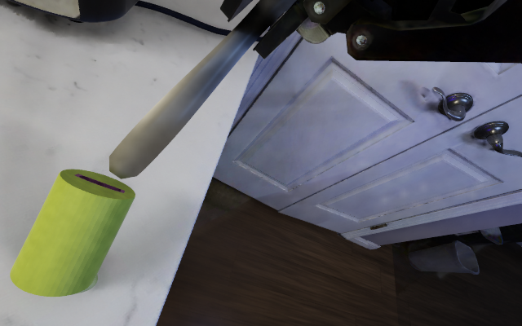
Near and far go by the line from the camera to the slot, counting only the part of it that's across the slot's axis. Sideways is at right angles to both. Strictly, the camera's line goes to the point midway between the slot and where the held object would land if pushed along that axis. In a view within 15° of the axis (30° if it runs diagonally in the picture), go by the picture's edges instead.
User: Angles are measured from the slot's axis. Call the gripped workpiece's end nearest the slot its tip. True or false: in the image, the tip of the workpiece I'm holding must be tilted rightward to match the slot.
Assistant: True
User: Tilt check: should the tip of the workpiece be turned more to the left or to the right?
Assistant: right
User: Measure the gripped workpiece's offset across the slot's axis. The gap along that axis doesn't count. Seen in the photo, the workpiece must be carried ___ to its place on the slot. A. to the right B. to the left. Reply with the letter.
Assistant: B
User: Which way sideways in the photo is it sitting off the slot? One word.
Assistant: right
